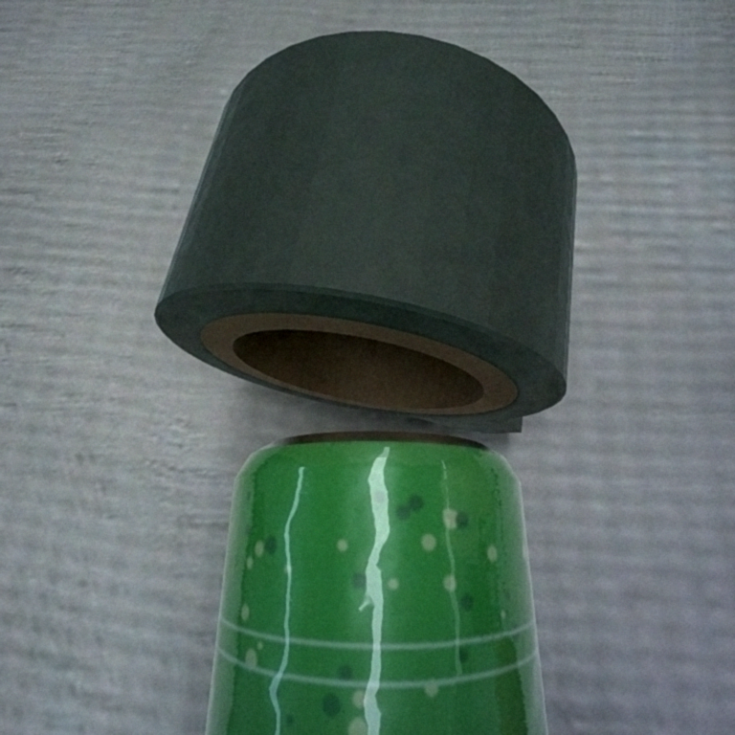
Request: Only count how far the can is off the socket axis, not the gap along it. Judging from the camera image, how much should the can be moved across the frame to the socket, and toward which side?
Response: 7.3 mm toward the left
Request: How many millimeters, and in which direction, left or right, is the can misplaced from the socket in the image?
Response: 7.3 mm, right
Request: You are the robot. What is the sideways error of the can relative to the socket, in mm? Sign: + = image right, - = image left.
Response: +7.3 mm
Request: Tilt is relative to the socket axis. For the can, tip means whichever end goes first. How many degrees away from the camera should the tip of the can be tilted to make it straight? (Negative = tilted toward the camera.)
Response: -4°
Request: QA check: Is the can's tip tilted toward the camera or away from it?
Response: The tip is tilted 4° away from the camera.
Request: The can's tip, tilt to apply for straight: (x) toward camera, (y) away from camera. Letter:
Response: x
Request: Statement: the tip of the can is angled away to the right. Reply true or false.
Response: false
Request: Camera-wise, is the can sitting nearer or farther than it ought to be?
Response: nearer
